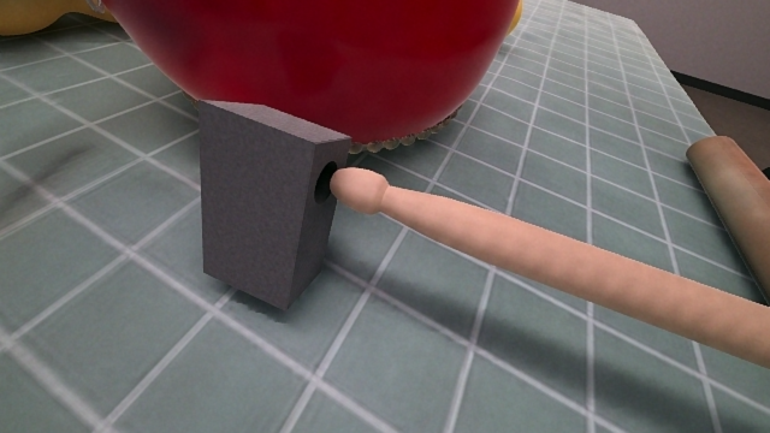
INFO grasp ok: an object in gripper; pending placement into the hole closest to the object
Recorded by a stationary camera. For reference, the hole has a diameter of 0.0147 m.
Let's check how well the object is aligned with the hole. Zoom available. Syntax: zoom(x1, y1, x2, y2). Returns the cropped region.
zoom(310, 70, 520, 280)
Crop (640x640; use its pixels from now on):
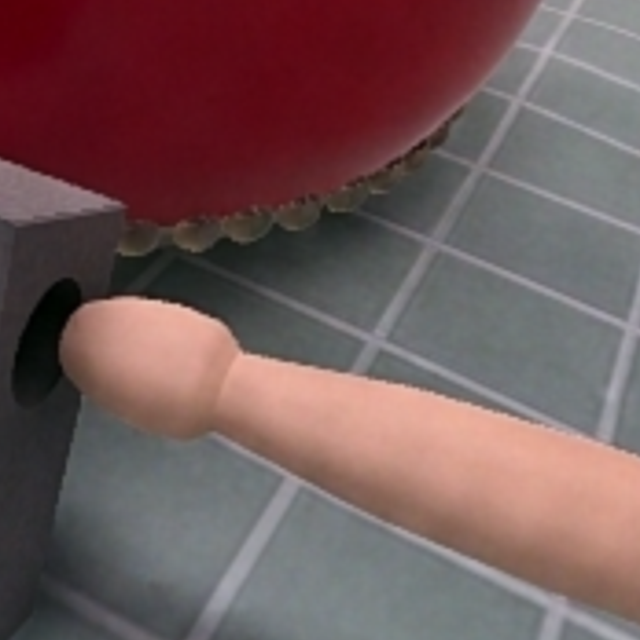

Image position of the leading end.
(69, 335)

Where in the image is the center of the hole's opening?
(49, 344)

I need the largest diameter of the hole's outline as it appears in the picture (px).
139

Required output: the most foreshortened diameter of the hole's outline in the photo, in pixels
54

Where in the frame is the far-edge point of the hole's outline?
(72, 352)

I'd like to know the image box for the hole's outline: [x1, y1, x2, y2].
[11, 277, 82, 408]

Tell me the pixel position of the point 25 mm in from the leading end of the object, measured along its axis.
(284, 413)

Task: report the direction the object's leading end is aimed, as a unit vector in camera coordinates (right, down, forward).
[-0.93, -0.35, 0.12]

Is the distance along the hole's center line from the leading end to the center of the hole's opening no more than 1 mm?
yes

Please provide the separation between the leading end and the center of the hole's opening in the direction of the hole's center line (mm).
0.7

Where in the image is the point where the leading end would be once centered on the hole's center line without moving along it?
(55, 346)

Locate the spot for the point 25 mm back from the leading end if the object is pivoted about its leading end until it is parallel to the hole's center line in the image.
(282, 417)

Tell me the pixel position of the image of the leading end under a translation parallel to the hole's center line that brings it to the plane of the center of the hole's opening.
(64, 333)

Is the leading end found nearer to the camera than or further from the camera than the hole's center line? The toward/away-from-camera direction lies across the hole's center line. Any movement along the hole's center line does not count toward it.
further

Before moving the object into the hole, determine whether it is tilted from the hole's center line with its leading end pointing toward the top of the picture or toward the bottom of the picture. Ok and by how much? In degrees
1° down
